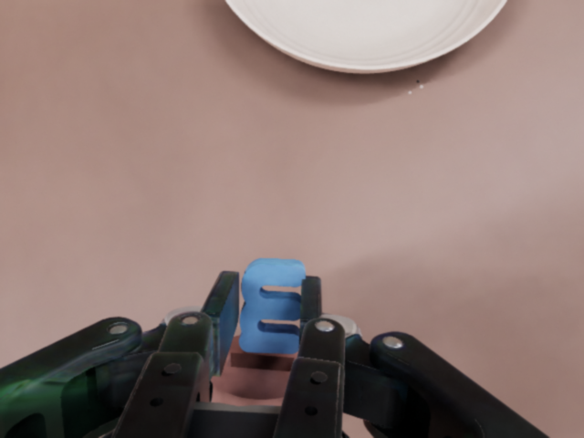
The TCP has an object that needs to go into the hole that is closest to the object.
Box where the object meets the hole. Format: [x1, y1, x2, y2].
[190, 230, 350, 390]
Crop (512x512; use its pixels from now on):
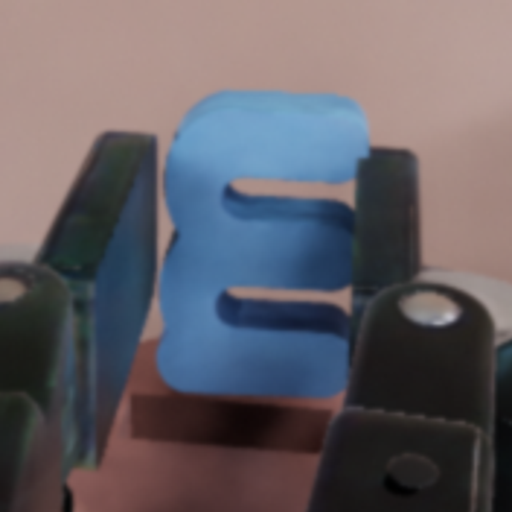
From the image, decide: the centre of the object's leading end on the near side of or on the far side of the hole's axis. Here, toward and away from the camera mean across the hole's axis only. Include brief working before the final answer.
Leading end at (253, 381), hole at (227, 423)
Gap along the axis ≈ 5.0 mm
Pushed straight in, it lands at (251, 417)
Its miss has a component of 6.7 px to the far side
Scale that way ≈ 4.57 px/mm
Offset = 6.7 / 4.57 = 1.5 mm
Answer: Far side
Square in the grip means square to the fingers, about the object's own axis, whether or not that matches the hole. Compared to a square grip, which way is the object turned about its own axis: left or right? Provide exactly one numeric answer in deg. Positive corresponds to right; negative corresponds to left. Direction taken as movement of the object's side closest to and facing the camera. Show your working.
Across its leading end, its midline runs from (167, 375) to (340, 387)
Square in the fingers, that would run from (167, 374) to (340, 388)
So it's rolled about 1° right
Answer: 1
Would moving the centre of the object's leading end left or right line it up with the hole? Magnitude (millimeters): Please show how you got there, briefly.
Leading end at (253, 381), hole at (227, 423)
Gap along the axis ≈ 5.0 mm
Pushed straight in, it lands at (251, 417)
Its miss has a component of 23.8 px right
Scale that way ≈ 8.0 px/mm
Offset = 23.8 / 8.0 = 3.0 mm
Answer: Left, 3.0 mm
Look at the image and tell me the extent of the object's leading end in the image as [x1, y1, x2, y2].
[162, 358, 340, 404]
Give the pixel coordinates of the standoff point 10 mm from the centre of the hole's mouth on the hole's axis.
(231, 350)
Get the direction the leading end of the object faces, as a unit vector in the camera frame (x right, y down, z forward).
[-0.07, 0.98, 0.21]
